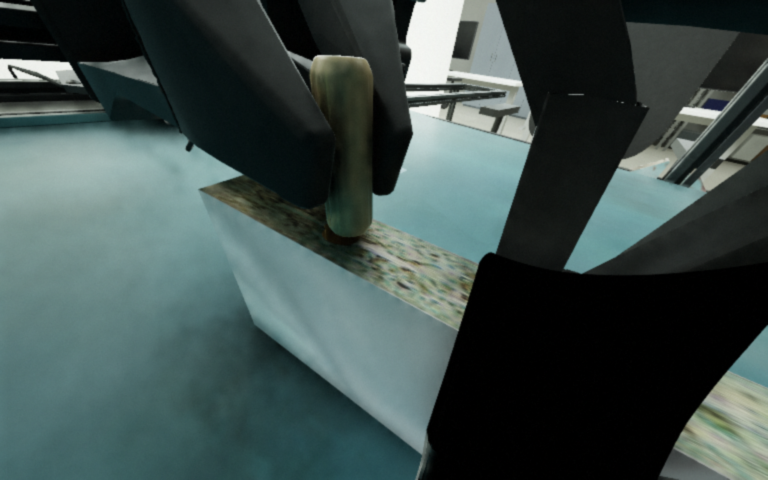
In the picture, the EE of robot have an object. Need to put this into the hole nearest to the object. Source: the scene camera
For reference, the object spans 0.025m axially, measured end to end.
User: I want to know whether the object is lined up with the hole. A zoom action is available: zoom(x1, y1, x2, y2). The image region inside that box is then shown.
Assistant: zoom(200, 10, 540, 350)
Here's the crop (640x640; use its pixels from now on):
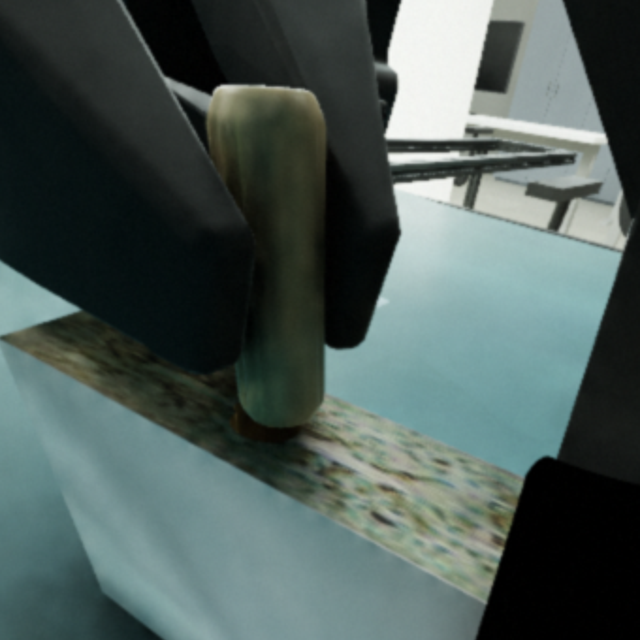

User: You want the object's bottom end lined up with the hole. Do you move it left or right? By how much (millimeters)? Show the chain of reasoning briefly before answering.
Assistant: Lower end at [283, 412], hole at [268, 417]
Gap along the axis ≈ 2.7 mm
Pushed straight in, it lands at [283, 434]
Its miss has a component of 15.1 px right
Scale that way ≈ 9.95 px/mm
Offset = 15.1 / 9.95 = 1.5 mm
Answer: left, 1.5 mm

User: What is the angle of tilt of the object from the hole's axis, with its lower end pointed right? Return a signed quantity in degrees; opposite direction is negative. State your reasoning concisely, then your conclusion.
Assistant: Lower end at [283, 412]
20 mm back along its center line: [270, 171]
If it were straight, that would be at [287, 175]
The difference has a component of 17.6 px left
At about 14.58 px/mm, that's 17.6 / 14.58 = 1.2 mm
Its top leans asin(1.2 / 20) = 3° that way, so its lower end points right
Answer: 3

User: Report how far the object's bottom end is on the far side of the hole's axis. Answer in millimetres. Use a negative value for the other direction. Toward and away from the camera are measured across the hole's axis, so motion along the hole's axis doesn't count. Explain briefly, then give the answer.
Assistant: Lower end at [283, 412], hole at [268, 417]
Gap along the axis ≈ 2.7 mm
Pushed straight in, it lands at [283, 434]
Its miss has a component of 16.4 px to the near side
Scale that way ≈ 6.02 px/mm
Offset = 16.4 / 6.02 = 2.7 mm
Answer: -2.7

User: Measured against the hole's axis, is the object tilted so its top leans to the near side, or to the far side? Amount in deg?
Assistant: far side, 5°
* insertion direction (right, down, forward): [-0.10, 0.78, 0.62]
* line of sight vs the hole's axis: 53°
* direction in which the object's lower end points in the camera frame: [-0.03, 0.83, 0.56]
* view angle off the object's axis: 59°
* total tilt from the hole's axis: 6°
